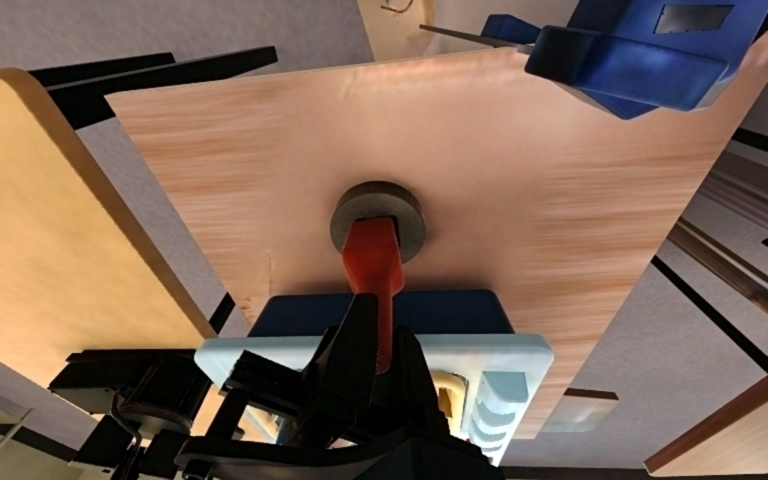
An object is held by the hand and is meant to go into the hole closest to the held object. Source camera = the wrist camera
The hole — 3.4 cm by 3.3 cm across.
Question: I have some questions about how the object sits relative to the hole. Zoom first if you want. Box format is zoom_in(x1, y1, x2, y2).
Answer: zoom_in(290, 180, 450, 340)
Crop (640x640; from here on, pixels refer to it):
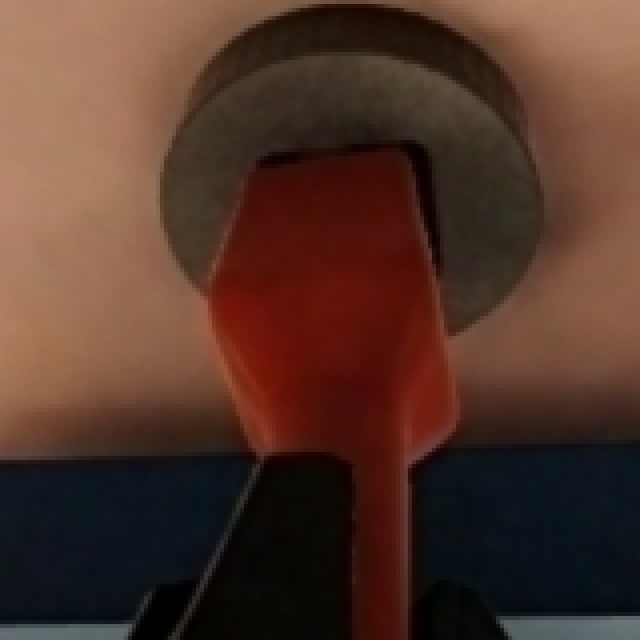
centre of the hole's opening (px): [350, 220]
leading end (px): [335, 235]
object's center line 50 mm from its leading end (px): [336, 401]
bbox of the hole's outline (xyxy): [249, 139, 444, 293]
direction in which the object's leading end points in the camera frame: [-0.03, -0.48, 0.87]
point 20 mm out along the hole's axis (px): [344, 288]
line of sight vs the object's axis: 29°
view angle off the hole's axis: 37°
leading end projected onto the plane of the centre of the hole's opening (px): [338, 207]
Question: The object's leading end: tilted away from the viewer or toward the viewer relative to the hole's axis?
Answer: away
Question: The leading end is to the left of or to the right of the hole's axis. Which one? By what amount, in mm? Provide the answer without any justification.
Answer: left, 2 mm
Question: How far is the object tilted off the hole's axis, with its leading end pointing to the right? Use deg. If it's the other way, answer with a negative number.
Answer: -3
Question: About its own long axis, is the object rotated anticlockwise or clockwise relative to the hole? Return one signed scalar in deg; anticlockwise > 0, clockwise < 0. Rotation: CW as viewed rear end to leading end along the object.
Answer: 2
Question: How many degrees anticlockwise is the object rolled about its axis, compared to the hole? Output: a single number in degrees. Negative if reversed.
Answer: 2
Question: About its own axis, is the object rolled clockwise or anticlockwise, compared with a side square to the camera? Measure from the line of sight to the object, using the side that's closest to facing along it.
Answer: anticlockwise
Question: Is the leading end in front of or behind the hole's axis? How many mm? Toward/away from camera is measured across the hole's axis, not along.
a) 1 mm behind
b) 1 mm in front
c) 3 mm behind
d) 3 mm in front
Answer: d
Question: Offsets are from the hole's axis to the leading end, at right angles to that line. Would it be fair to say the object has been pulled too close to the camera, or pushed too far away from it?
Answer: pulled
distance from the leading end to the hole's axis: 4 mm
